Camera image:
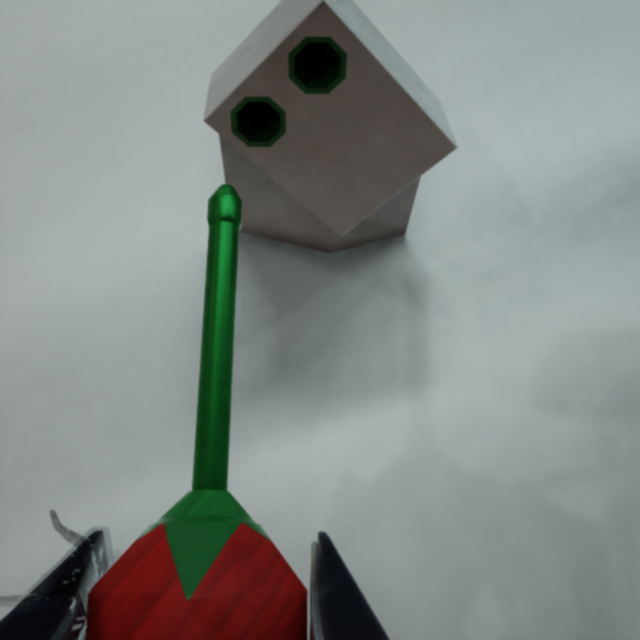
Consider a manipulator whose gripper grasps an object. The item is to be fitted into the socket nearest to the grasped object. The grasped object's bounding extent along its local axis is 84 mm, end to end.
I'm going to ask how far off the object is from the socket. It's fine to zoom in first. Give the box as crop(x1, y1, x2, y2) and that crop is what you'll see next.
crop(40, 0, 420, 380)
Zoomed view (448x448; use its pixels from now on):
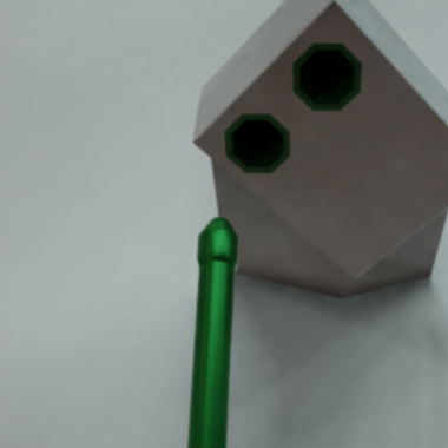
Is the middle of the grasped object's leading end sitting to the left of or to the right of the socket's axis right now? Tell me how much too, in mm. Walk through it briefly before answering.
Leading end at [219, 220], socket at [257, 144]
Gap along the axis ≈ 26.6 mm
Pushed straight in, it lands at [228, 138]
Its miss has a component of 29.3 px to the left
Scale that way ≈ 5.53 px/mm
Offset = 29.3 / 5.53 = 5.3 mm
Final answer: Left, 5.3 mm
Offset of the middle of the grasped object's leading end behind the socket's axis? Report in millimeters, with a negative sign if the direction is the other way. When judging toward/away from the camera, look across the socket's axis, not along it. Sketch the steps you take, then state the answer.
Leading end at [219, 220], socket at [257, 144]
Gap along the axis ≈ 26.6 mm
Pushed straight in, it lands at [228, 138]
Its miss has a component of 2.1 px toward the viewer
Scale that way ≈ 5.05 px/mm
Offset = 2.1 / 5.05 = 0.4 mm
Final answer: -0.4
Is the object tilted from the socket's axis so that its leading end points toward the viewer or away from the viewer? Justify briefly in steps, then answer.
If it were straight, the object would be seen about 34° from end-on
It's seen about 57° from end-on
Its back end leans 57 - 34 = 23° away from the viewer, so its leading end points toward the viewer
Final answer: Toward
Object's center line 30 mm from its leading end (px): [210, 400]
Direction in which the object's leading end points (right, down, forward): [-0.01, -0.93, 0.36]
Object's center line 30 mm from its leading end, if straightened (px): [206, 350]
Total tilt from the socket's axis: 24 degrees
